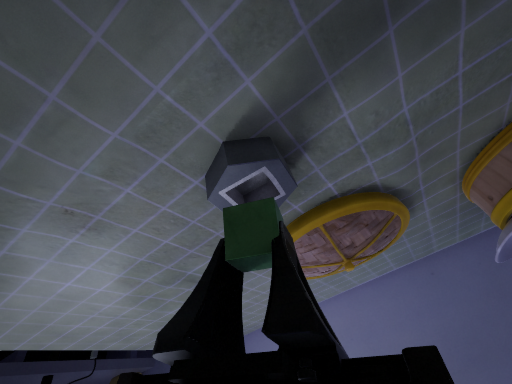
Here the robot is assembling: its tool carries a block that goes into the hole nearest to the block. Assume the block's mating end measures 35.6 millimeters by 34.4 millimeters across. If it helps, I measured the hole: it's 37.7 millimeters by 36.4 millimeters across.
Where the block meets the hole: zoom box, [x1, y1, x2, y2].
[140, 100, 350, 310]
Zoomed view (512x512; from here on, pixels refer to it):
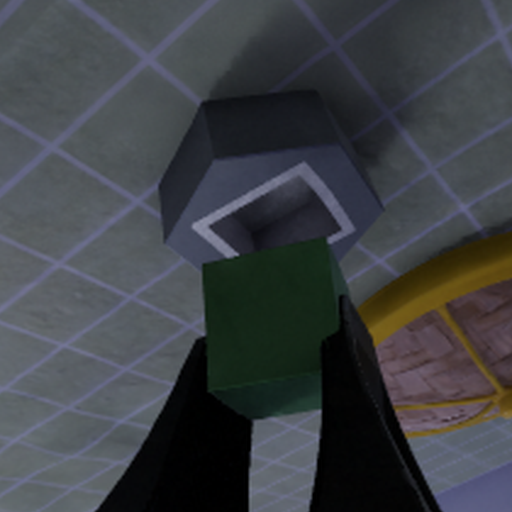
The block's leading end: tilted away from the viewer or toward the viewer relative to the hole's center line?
Toward
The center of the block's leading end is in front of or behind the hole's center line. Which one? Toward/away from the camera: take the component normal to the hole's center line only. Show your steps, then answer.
Leading end at (280, 275), hole at (278, 227)
Gap along the axis ≈ 35.8 mm
Pushed straight in, it lands at (257, 191)
Its miss has a component of 40.1 px toward the viewer
Scale that way ≈ 1.98 px/mm
Offset = 40.1 / 1.98 = 20.3 mm
Final answer: In front
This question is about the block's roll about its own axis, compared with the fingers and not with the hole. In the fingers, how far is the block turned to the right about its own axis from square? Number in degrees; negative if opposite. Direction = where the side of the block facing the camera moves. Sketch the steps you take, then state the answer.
Across its leading end, its midline runs from (223, 287) to (339, 262)
Square in the fingers, that would run from (227, 291) to (336, 258)
So it's rolled about 9° to the right
Final answer: 9
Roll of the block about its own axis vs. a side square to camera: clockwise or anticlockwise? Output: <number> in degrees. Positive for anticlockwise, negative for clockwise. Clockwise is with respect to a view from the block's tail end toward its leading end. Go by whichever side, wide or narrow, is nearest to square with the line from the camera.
14
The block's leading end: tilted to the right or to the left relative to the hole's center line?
Right
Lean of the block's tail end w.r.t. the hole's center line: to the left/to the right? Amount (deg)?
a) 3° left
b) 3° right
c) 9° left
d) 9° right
c
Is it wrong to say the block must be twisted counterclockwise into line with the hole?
No
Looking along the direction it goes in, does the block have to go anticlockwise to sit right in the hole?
Yes
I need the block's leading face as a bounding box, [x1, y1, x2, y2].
[200, 233, 350, 309]
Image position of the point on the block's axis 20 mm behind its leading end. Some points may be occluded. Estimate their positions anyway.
(286, 340)
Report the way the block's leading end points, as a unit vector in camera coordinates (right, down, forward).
[-0.09, -0.84, 0.54]
